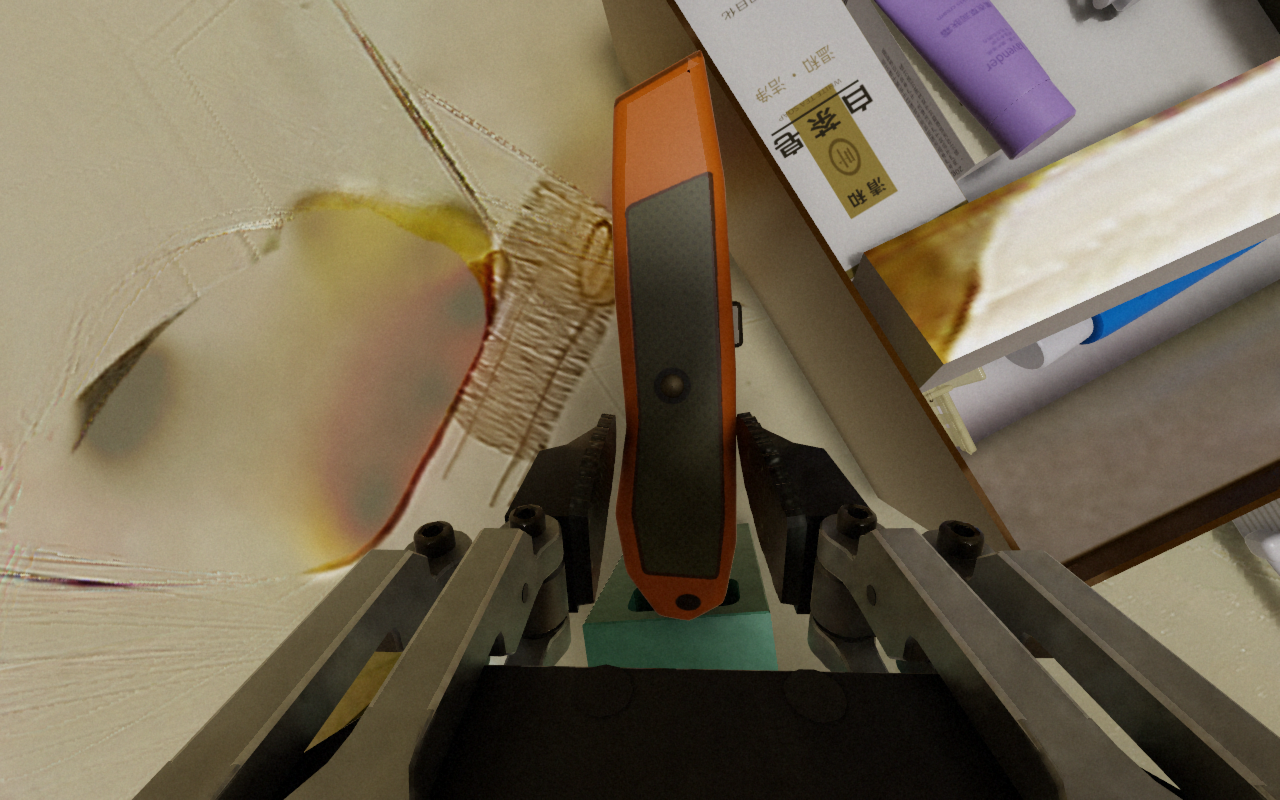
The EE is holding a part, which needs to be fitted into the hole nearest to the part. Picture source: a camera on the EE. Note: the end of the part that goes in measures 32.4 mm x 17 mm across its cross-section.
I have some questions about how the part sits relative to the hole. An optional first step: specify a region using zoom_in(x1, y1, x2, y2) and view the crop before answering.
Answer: zoom_in(400, 220, 940, 760)
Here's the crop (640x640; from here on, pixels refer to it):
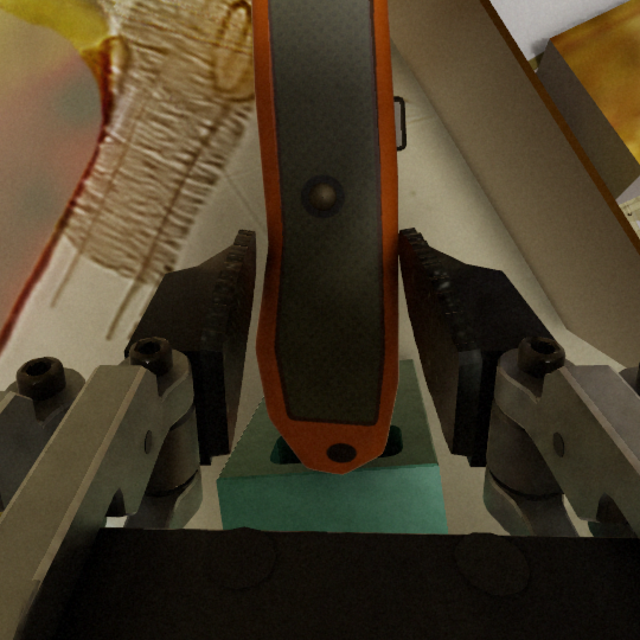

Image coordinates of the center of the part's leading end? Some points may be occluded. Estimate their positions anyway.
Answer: (334, 460)

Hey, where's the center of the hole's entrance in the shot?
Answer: (336, 443)

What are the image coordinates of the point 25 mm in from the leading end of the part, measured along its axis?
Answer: (330, 369)

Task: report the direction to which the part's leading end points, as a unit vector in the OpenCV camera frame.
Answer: [0.05, 0.98, 0.20]

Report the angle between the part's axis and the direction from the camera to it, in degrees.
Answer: 55.4°

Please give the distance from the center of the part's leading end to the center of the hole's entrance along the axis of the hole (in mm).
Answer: 4 mm

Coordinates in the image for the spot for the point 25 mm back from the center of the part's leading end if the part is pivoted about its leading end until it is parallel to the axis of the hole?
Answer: (320, 363)

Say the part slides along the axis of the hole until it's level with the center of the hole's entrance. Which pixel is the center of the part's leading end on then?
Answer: (336, 475)

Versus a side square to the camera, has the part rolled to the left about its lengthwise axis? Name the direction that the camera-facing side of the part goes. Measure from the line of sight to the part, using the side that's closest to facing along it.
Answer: Yes

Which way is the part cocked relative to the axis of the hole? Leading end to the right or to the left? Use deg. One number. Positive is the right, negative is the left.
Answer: -5.2

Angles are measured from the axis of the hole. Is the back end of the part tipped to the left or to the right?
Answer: right

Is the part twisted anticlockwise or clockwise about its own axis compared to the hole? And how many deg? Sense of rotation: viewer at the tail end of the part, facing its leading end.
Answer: Anticlockwise, 1.5°

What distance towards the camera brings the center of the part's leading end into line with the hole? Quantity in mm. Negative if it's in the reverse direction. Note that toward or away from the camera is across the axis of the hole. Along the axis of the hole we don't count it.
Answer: -19

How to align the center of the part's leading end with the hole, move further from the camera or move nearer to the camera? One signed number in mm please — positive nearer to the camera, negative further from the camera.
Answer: -19

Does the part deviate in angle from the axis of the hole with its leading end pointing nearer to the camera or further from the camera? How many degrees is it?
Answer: Further, 10.9°

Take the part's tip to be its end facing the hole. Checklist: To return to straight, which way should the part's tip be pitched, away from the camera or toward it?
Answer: The tip should be pitched 10.9° toward the camera.

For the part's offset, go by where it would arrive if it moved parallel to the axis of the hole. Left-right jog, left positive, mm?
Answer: -1 mm

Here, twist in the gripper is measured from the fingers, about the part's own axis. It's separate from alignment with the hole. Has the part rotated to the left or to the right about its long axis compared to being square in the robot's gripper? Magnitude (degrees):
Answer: Left, 4.5°
